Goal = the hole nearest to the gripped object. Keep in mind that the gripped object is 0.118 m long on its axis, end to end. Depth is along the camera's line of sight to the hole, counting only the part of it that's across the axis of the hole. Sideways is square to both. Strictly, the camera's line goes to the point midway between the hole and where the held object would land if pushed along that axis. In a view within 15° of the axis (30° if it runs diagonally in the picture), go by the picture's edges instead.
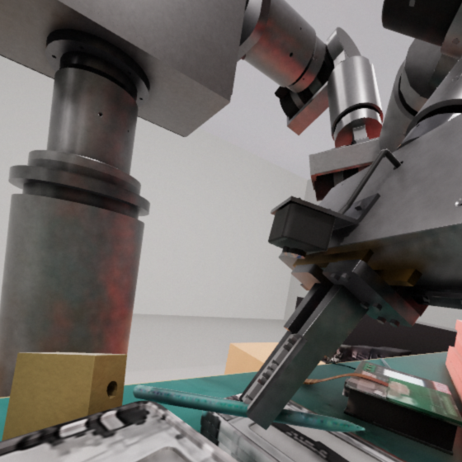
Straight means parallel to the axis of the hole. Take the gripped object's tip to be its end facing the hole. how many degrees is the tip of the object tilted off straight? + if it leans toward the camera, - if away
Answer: +14.8°
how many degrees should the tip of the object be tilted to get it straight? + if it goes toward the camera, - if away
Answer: -14.8°
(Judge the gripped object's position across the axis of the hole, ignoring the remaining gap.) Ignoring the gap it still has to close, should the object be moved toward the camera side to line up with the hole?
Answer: Yes
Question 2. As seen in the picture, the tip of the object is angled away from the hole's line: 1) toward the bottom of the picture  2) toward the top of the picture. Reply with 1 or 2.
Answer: 2
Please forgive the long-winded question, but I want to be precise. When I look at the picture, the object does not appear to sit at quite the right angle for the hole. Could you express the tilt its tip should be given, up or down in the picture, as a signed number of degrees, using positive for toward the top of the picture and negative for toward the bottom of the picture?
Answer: -4.7°
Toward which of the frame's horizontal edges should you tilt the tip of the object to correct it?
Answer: Toward the bottom edge
